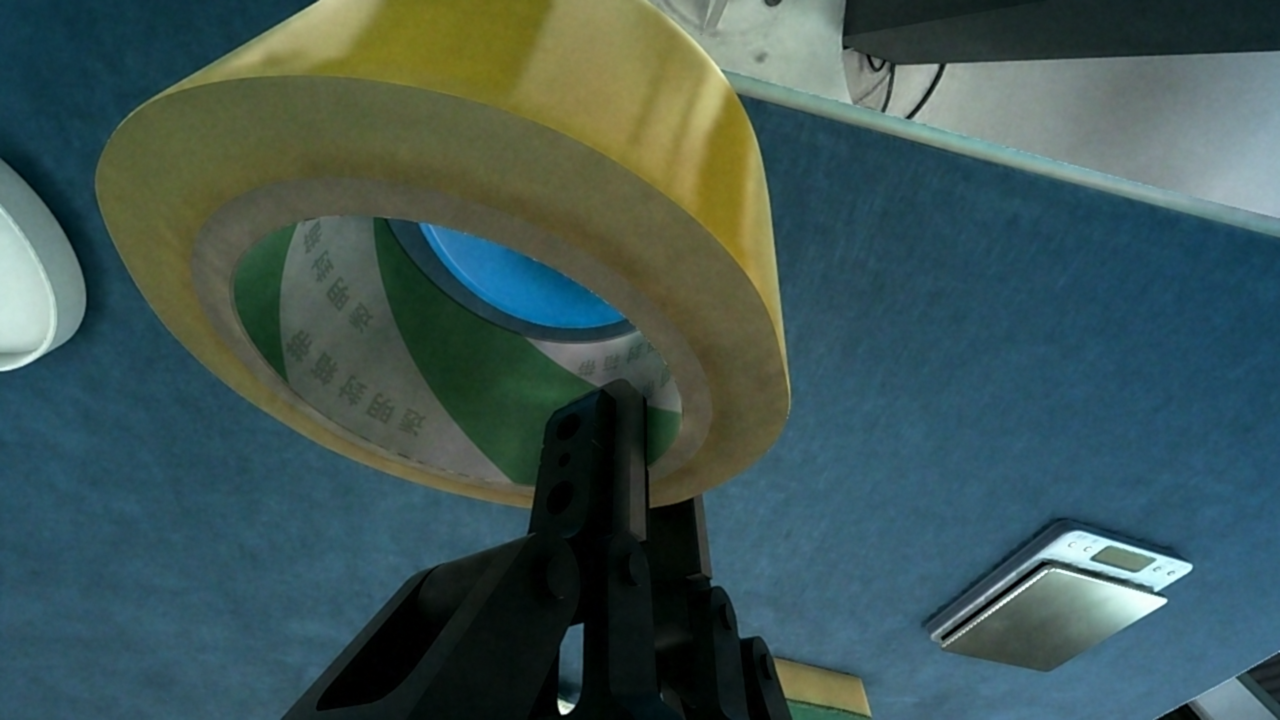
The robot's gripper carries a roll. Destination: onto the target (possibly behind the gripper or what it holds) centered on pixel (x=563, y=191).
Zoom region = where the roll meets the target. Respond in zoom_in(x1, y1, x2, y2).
zoom_in(210, 0, 860, 650)
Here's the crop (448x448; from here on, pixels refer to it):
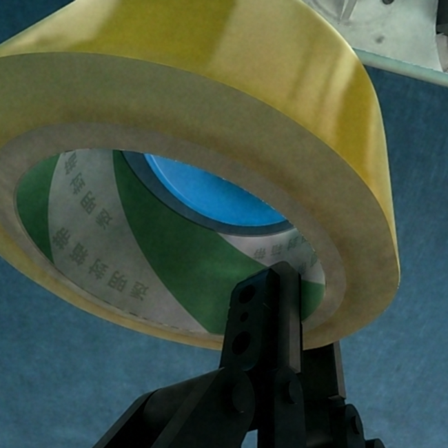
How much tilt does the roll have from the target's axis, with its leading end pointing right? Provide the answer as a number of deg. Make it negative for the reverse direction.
8
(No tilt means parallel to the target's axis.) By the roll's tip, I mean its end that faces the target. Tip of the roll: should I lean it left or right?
Left.
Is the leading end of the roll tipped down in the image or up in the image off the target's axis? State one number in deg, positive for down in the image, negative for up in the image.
-20
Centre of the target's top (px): [243, 131]
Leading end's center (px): [227, 164]
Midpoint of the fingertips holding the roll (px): [289, 307]
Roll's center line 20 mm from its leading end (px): [210, 204]
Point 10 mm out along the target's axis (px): [241, 136]
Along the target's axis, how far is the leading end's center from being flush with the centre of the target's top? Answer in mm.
Can't tell exactly from nearly end-on: roughly 46 to 63 mm. A look from the side would settle it.
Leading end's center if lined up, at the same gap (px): [226, 163]
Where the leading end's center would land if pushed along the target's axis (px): [244, 132]
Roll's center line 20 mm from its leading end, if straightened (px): [216, 184]
